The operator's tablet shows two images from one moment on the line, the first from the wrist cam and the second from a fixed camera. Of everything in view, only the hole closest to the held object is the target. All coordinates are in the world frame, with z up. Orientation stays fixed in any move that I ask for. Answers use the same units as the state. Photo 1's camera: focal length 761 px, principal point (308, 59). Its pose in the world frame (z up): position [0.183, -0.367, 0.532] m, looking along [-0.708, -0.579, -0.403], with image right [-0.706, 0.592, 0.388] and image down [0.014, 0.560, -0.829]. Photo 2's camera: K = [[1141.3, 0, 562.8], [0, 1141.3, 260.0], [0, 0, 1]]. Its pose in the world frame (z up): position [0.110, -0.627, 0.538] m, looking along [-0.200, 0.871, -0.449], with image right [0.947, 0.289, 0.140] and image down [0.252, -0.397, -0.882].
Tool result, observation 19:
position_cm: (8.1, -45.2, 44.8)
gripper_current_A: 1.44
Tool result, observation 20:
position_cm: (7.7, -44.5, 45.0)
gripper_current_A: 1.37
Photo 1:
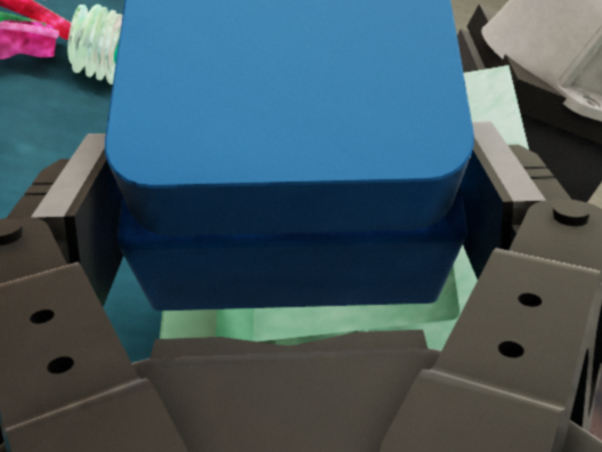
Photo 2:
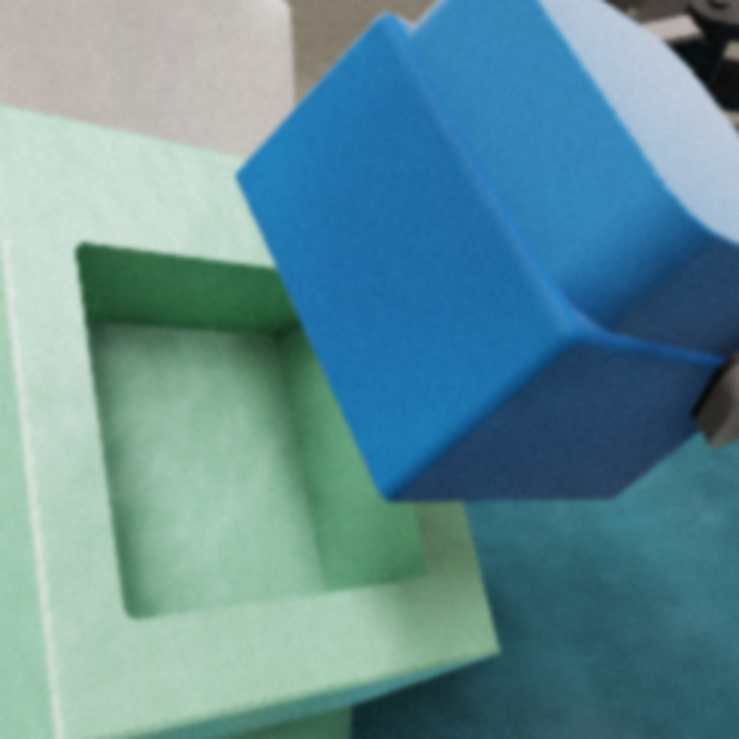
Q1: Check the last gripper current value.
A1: 1.37 A
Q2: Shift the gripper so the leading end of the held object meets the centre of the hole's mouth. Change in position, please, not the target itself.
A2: (-3.1, -0.4, -2.5)
